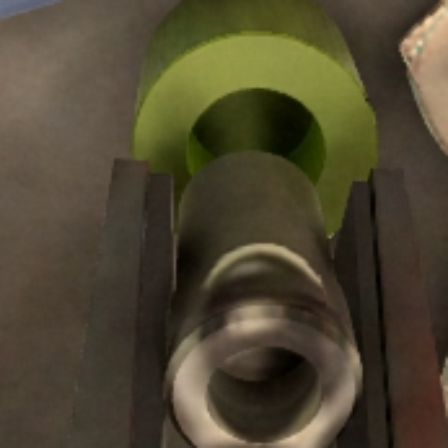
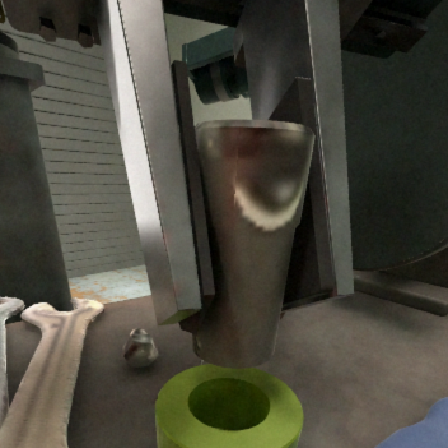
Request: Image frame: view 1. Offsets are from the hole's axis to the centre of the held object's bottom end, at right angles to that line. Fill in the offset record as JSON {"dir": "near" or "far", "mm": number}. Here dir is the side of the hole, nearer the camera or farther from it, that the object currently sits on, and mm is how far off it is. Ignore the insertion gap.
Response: {"dir": "far", "mm": 3.3}
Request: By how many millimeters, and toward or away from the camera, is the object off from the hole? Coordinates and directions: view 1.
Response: 3.3 mm away from the camera.
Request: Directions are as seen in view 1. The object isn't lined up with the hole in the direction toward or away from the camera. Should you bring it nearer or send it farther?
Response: Nearer
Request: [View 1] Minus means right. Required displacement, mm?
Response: -1.9 mm
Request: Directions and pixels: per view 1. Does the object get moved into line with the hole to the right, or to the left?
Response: right
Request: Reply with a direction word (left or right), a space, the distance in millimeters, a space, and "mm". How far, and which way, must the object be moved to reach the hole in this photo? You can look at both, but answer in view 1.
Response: right 1.9 mm
